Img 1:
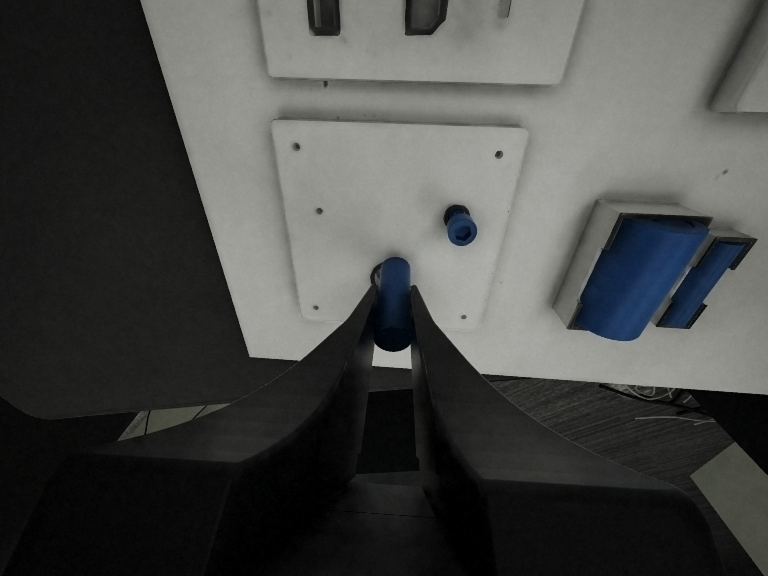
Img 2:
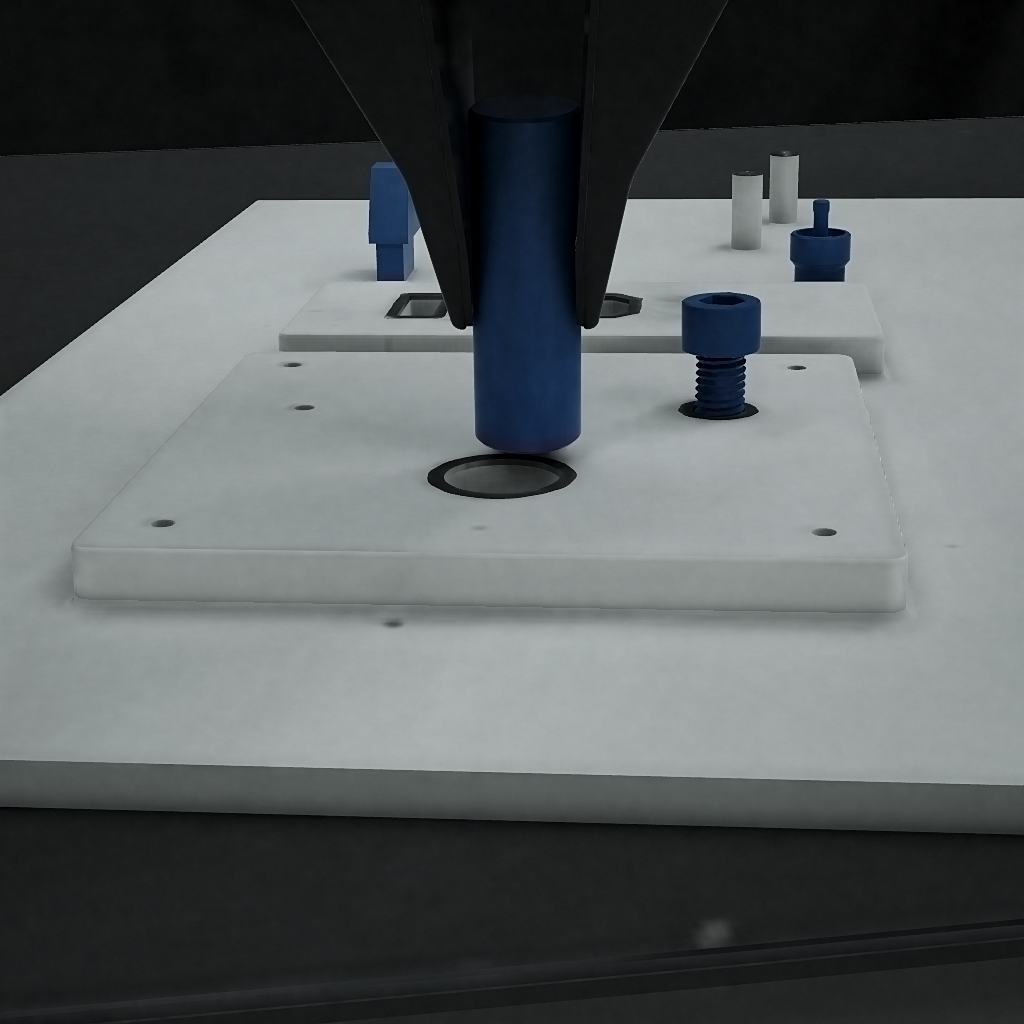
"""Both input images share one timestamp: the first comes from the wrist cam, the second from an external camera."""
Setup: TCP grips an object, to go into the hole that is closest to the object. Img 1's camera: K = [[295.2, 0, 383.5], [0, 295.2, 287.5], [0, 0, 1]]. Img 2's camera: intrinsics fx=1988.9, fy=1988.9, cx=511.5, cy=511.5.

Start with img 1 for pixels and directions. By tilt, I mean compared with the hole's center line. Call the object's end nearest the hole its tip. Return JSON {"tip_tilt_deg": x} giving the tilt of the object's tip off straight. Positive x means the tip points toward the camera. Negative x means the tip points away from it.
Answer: {"tip_tilt_deg": 6}
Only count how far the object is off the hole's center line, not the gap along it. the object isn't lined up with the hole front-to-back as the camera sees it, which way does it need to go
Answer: back, away from the camera
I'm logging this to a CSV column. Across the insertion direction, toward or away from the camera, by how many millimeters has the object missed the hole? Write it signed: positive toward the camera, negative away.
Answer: 9.1
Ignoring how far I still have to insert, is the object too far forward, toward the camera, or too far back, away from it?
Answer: It's too far forward.
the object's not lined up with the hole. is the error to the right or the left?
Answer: to the right
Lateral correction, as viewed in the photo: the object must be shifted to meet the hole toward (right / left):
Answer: Left
